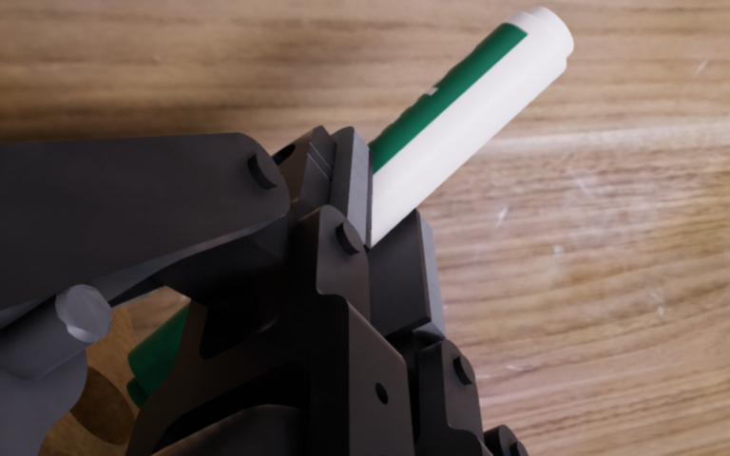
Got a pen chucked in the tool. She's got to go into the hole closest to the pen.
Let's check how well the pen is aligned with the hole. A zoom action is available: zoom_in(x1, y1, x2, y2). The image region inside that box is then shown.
zoom_in(0, 246, 210, 456)
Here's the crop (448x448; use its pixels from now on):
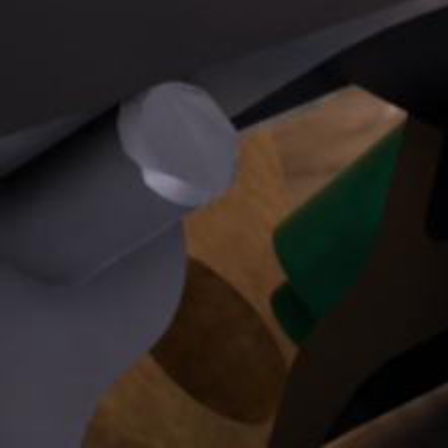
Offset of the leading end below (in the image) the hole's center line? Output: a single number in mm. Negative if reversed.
5.8
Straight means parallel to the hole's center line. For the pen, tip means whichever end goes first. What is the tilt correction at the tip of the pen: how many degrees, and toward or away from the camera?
6.1° away from the camera
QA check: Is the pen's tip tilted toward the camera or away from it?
The tip is tilted 6.1° toward the camera.
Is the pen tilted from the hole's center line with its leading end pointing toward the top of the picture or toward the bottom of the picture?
down
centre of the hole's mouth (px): (209, 333)
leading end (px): (305, 331)
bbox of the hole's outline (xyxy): [120, 246, 291, 425]
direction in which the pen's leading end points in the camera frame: [-0.74, 0.67, -0.07]
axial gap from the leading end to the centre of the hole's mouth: 6.7 mm
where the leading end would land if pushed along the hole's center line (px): (252, 377)
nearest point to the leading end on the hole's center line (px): (262, 287)
